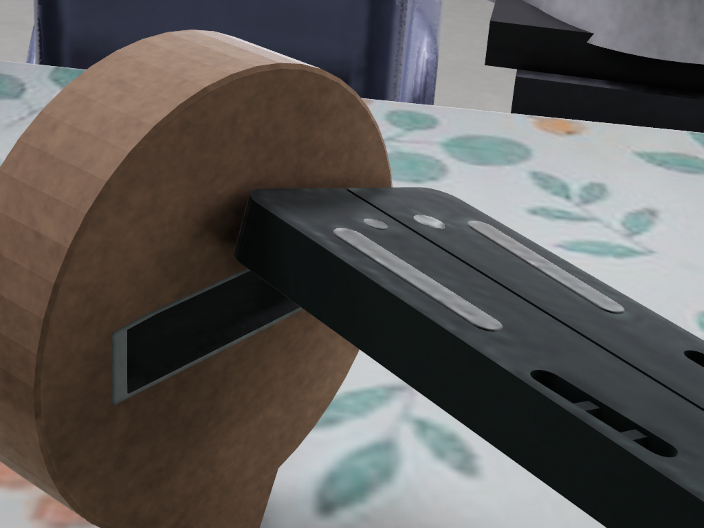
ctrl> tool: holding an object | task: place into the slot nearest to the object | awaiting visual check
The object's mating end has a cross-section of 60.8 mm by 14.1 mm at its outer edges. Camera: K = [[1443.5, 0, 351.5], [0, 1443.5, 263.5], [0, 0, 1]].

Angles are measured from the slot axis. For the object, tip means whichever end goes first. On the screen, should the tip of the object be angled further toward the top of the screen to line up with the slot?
No
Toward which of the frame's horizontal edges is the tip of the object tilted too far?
Toward the top edge
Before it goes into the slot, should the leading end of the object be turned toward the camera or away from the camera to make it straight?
toward
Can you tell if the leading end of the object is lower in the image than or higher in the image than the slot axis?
higher
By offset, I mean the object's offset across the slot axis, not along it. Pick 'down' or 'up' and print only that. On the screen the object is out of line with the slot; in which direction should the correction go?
down
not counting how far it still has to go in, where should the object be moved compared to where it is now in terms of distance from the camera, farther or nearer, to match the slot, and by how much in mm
nearer, 10.5 mm
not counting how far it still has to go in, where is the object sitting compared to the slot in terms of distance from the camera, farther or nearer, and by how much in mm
farther, 10.5 mm
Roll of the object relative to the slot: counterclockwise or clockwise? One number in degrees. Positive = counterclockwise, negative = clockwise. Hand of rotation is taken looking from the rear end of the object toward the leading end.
-13
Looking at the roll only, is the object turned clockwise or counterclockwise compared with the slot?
clockwise
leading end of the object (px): (335, 216)
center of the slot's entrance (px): (236, 308)
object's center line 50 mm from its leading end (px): (497, 320)
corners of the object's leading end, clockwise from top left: (246, 188), (430, 186), (413, 240), (230, 249)
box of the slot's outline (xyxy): [127, 231, 334, 394]
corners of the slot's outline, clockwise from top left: (127, 327), (334, 231), (329, 292), (127, 394)
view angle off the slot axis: 54 degrees
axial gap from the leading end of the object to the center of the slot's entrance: 5.7 mm
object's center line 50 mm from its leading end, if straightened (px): (524, 299)
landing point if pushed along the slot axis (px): (316, 207)
